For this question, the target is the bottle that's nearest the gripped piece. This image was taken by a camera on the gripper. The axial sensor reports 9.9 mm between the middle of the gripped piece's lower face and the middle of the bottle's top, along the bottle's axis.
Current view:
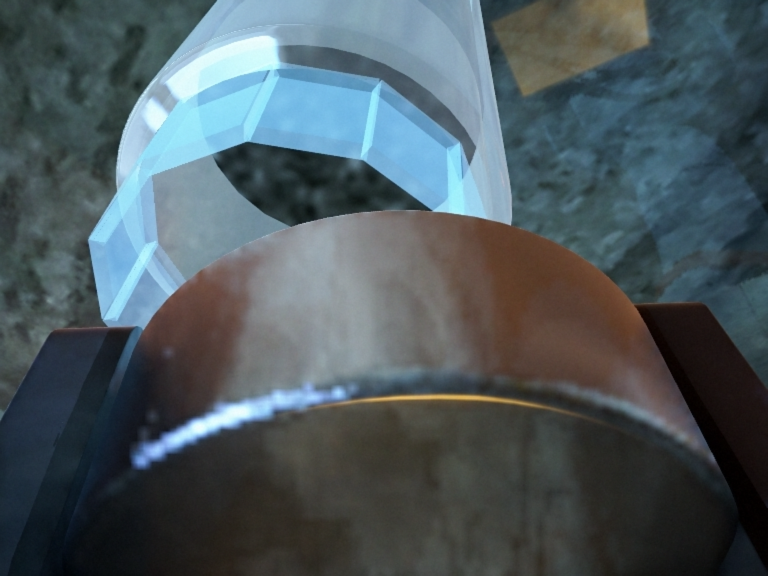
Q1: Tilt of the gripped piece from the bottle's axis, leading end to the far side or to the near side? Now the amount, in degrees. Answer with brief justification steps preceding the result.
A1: Leading end at (393, 425)
10 mm back along its center line: (400, 535)
If it were straight, that would be at (386, 536)
The difference has a component of 2.4 px to the near side
At about 7.51 px/mm, that's 2.4 / 7.51 = 0.3 mm
Its rear end leans asin(0.3 / 10) = 2° that way, so its leading end points to the far side
=> 2° to the far side

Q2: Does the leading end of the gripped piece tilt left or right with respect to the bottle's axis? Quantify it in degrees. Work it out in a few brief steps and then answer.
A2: Leading end at (393, 425)
10 mm back along its center line: (400, 535)
If it were straight, that would be at (386, 536)
The difference has a component of 12.7 px right
At about 13.91 px/mm, that's 12.7 / 13.91 = 0.9 mm
Its rear end leans asin(0.9 / 10) = 5° that way, so its leading end points left
=> 5° left

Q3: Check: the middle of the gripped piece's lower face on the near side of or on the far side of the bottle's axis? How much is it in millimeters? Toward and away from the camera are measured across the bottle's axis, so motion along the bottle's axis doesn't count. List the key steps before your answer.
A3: Leading end at (393, 425), bottle at (292, 311)
Gap along the axis ≈ 9.9 mm
Pushed straight on, it lands at (398, 341)
Its miss has a component of 15.2 px to the far side
Scale that way ≈ 7.77 px/mm
Offset = 15.2 / 7.77 = 2.0 mm
=> 2.0 mm to the far side

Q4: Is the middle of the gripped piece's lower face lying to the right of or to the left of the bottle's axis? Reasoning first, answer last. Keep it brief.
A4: Leading end at (393, 425), bottle at (292, 311)
Gap along the axis ≈ 9.9 mm
Pushed straight on, it lands at (398, 341)
Its miss has a component of 109.3 px right
Scale that way ≈ 10.73 px/mm
Offset = 109.3 / 10.73 = 10.2 mm
=> right

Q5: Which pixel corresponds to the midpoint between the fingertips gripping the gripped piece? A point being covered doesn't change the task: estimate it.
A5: (390, 375)

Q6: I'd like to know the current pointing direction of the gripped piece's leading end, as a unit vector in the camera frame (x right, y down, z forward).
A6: [-0.04, -0.63, 0.78]

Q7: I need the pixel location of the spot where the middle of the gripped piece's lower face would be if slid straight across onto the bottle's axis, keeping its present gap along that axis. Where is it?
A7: (272, 392)
